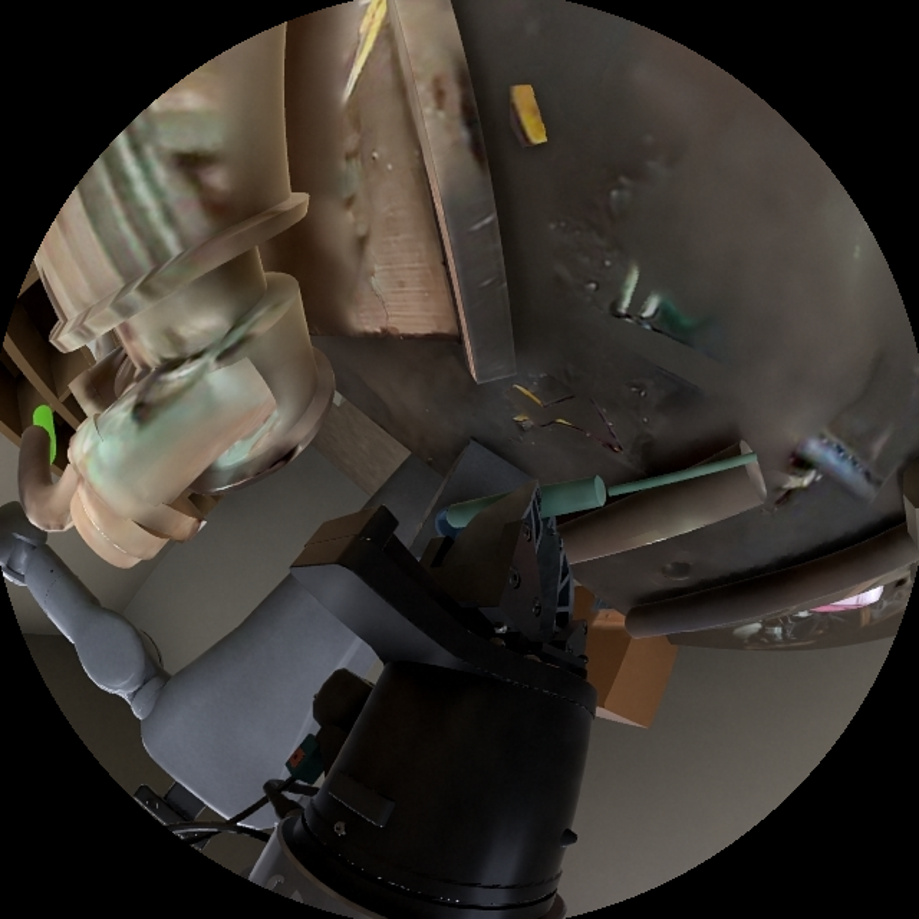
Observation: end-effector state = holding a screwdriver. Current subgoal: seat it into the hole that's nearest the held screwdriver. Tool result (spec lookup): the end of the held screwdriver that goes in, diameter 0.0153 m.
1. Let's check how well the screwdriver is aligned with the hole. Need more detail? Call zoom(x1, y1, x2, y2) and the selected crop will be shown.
zoom(350, 420, 500, 570)
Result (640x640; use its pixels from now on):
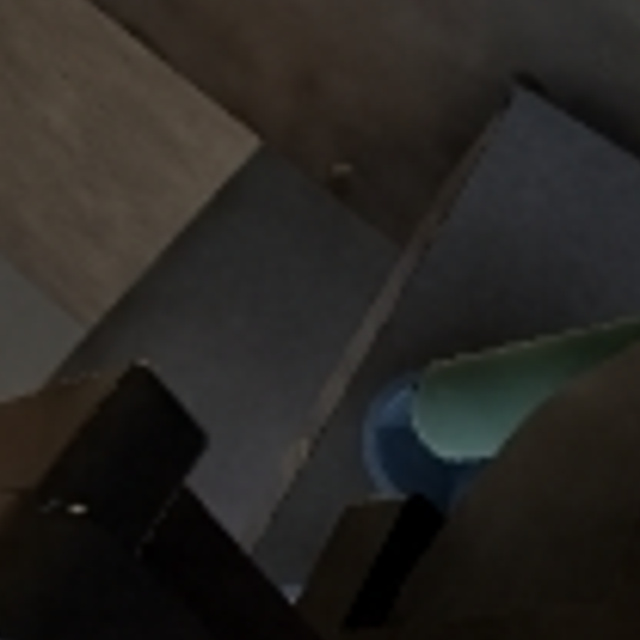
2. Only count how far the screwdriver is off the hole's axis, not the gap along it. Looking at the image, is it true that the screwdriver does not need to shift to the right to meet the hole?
No
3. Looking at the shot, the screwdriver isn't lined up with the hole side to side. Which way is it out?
Left
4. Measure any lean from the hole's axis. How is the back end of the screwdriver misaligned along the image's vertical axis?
Tilted down
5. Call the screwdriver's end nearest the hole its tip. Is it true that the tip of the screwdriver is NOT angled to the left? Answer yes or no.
no
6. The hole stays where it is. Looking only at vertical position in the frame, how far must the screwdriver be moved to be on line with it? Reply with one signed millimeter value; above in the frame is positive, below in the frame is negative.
-2 mm
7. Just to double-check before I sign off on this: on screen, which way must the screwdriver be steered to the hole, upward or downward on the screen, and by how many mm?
Downward, 2 mm
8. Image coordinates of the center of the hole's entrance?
(442, 445)
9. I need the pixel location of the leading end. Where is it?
(431, 413)
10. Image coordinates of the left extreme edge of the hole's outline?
(375, 439)
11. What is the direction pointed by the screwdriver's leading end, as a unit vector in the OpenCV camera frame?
[-0.75, 0.23, 0.62]
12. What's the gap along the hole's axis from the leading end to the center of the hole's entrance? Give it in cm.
0.8 cm
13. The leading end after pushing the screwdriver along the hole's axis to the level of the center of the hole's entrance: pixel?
(414, 427)
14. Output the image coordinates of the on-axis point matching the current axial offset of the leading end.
(459, 432)
